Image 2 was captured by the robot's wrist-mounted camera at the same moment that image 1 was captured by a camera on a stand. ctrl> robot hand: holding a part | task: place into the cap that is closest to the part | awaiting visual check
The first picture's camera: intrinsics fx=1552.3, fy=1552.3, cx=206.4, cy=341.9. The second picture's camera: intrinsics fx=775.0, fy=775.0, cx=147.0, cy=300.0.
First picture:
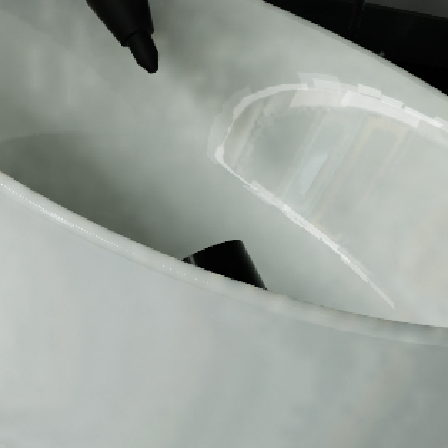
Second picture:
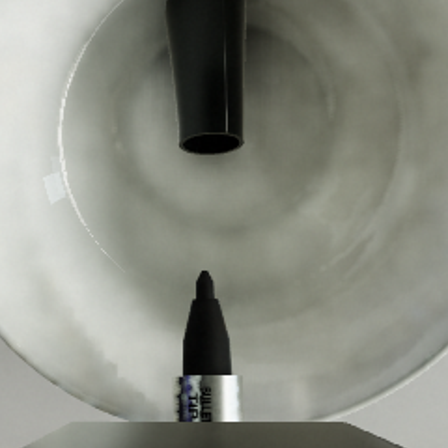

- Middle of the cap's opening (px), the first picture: [199, 261]
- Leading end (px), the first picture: [154, 72]
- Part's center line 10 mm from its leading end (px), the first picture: [129, 20]
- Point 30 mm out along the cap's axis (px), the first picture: [124, 101]
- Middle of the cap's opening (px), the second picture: [211, 144]
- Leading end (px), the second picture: [204, 270]
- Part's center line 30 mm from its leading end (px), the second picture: [208, 405]
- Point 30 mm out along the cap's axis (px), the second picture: [214, 268]
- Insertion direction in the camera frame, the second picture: [-0.02, -0.99, 0.15]
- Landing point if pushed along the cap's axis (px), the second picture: [200, 134]
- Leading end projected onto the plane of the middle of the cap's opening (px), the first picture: [234, 242]

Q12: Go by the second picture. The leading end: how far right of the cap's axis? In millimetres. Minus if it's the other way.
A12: -2.3

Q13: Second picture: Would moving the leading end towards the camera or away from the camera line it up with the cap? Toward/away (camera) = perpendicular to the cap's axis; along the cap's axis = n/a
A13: Away
